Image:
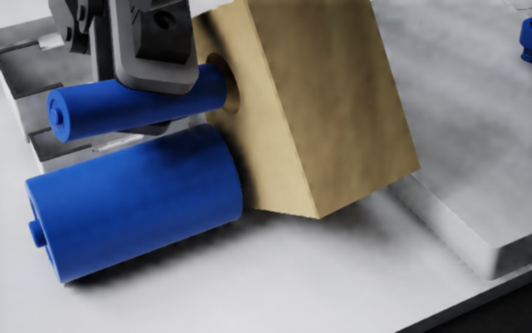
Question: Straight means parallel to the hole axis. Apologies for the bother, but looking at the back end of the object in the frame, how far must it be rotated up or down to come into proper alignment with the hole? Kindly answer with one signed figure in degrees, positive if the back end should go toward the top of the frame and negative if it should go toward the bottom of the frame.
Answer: -8°

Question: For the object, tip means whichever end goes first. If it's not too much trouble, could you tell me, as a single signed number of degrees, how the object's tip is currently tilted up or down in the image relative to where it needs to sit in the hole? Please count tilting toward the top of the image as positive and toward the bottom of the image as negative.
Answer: -8°

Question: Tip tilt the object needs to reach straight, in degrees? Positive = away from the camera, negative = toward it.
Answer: -11°
